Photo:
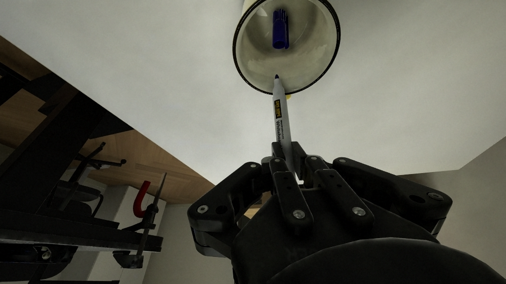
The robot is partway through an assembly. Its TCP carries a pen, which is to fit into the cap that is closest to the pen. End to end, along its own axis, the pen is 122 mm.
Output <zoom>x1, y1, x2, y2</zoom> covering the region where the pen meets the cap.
<zoom>230, 30, 330, 130</zoom>
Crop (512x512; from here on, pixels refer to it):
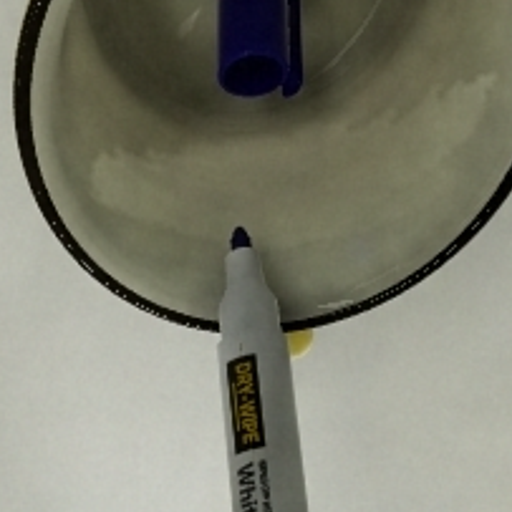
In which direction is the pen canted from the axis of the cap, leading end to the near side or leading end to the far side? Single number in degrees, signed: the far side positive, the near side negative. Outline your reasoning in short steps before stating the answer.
If it were straight, the pen would be seen about 63° from end-on
It's seen about 55° from end-on
Its tail end leans 63 - 55 = 8° to the near side, so its leading end points to the far side
Answer: 8
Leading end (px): (239, 226)
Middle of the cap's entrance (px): (253, 75)
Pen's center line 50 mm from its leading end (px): (262, 441)
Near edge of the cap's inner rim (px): (253, 55)
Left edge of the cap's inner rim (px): (222, 78)
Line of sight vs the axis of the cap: 55°
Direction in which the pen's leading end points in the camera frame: [-0.06, -0.97, 0.24]
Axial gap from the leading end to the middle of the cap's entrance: 34.6 mm
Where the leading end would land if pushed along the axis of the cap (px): (238, 76)
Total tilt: 9°
